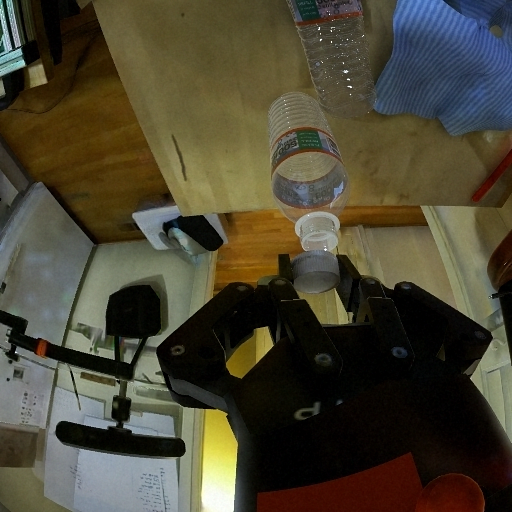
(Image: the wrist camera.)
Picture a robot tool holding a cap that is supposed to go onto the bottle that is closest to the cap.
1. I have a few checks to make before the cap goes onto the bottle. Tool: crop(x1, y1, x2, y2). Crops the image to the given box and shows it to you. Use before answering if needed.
crop(260, 200, 370, 310)
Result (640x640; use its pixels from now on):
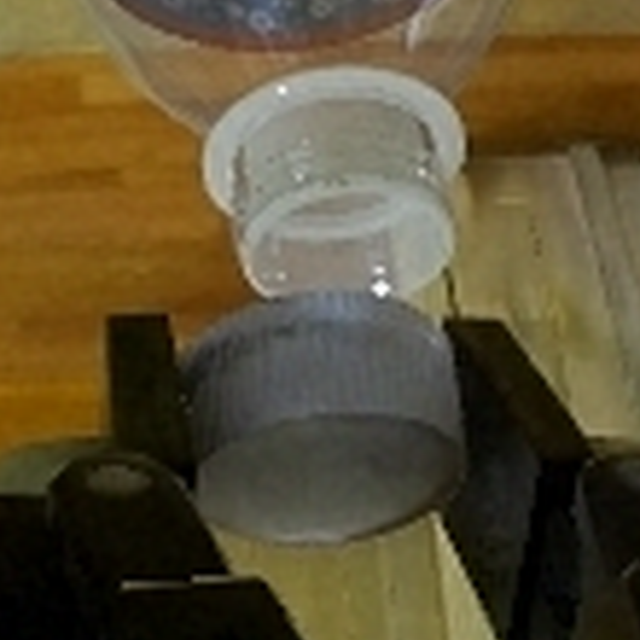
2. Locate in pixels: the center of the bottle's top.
[349, 253]
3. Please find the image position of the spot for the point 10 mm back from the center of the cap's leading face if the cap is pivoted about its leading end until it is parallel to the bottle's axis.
[322, 449]
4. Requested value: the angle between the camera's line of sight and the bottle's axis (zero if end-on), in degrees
55°
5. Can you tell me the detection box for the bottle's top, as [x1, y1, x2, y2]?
[241, 186, 454, 313]
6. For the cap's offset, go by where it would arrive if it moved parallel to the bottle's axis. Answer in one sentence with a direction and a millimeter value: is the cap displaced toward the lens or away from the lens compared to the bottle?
It is displaced 2 mm toward the lens.
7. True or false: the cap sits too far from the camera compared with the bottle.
False
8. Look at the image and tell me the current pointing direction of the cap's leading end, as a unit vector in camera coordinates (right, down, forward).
[0.02, -0.82, 0.56]
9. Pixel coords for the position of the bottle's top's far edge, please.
[355, 313]
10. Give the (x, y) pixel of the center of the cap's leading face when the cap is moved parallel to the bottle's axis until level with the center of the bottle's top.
[299, 248]
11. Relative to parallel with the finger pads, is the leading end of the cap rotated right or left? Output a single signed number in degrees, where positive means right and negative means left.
-1
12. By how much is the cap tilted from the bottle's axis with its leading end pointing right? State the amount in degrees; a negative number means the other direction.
-1
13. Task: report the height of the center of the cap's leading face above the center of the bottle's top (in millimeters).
16 mm
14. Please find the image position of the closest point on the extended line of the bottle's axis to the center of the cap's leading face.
[365, 372]
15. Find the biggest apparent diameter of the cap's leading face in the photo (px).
278 px
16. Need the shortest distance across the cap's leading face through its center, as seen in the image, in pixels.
148 px
